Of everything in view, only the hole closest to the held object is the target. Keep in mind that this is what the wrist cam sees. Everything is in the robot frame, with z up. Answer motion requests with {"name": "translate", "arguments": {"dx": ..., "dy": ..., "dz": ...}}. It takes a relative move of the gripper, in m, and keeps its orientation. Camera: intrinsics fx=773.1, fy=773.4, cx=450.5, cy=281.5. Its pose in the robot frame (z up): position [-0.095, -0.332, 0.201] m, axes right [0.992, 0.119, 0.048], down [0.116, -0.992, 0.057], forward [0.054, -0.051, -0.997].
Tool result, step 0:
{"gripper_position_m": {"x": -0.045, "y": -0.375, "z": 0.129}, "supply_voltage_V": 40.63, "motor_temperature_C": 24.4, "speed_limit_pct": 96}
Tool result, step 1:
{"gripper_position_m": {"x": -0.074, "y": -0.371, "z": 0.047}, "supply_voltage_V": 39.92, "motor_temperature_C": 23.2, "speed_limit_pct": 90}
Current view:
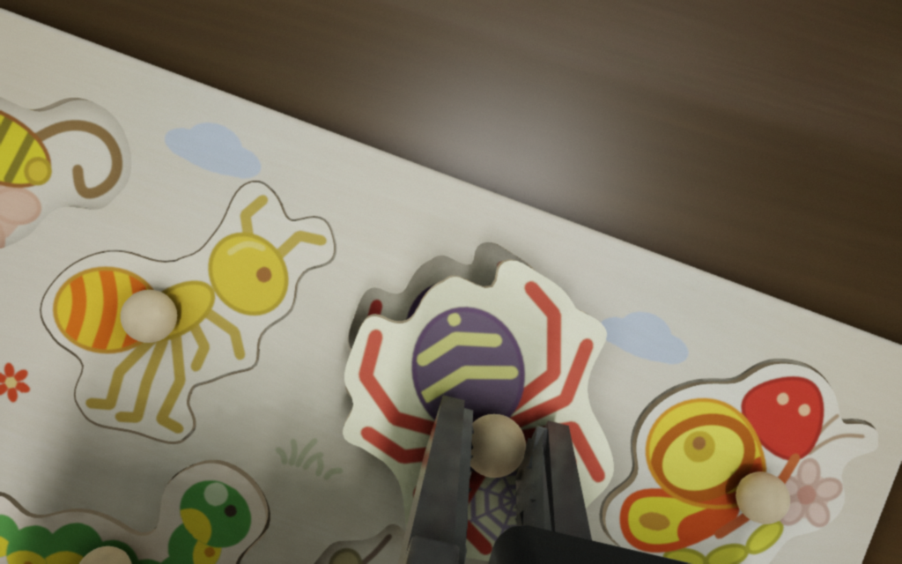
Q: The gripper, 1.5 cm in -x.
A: {"name": "translate", "arguments": {"dx": -0.015, "dy": 0.000, "dz": 0.000}}

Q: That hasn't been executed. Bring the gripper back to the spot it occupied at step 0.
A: {"name": "translate", "arguments": {"dx": 0.029, "dy": -0.004, "dz": 0.082}}
